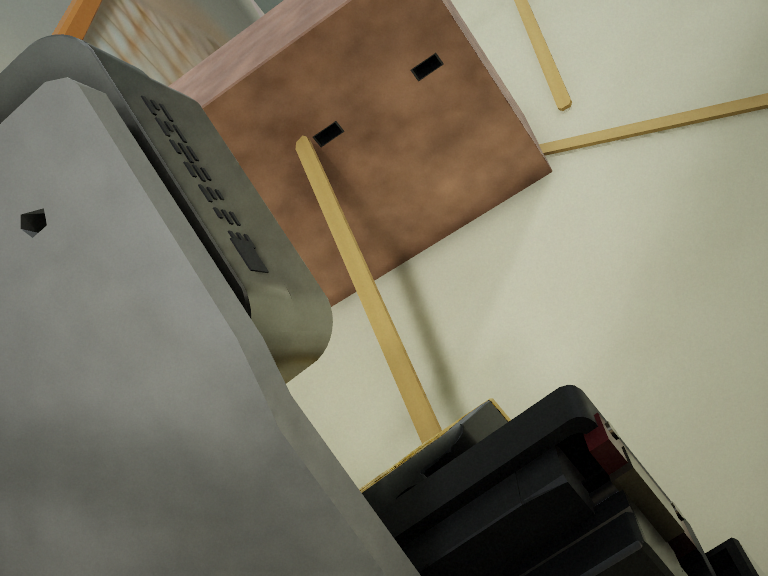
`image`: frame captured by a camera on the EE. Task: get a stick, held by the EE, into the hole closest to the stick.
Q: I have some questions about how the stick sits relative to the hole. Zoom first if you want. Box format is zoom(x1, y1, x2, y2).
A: zoom(240, 90, 370, 220)
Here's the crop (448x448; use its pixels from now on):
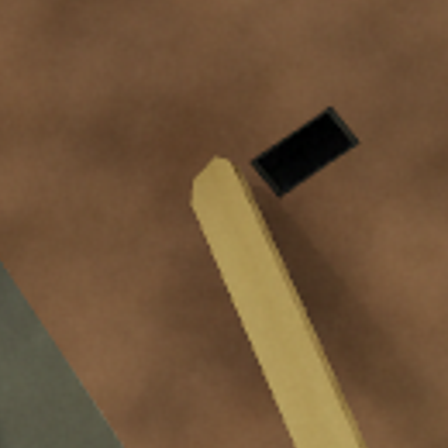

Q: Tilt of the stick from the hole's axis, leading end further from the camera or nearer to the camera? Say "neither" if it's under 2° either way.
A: Nearer

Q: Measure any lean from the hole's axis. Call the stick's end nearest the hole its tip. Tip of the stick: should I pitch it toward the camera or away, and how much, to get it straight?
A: Away, 10°

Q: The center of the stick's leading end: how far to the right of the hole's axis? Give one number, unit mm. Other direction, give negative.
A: -8.9

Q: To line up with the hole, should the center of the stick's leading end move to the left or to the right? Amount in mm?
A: Right, 8.9 mm

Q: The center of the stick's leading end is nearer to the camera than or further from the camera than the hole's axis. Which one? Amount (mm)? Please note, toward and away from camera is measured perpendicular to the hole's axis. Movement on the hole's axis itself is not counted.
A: Further, 0.6 mm

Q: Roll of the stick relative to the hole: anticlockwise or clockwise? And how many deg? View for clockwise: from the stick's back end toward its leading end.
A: Anticlockwise, 11°

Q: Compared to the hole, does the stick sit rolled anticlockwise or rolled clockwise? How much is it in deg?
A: Anticlockwise, 11°
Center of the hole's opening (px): [304, 152]
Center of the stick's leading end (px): [209, 171]
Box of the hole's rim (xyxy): [256, 112, 353, 192]
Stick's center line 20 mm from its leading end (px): [266, 299]
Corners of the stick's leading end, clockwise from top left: [221, 150], [231, 157], [198, 192], [187, 186]
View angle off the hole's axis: 26°
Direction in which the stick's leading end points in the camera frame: [-0.31, -0.68, 0.66]
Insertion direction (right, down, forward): [-0.08, -0.58, 0.81]
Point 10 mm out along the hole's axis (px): [308, 200]
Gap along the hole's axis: 2.3 mm
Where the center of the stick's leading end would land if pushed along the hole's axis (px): [209, 160]
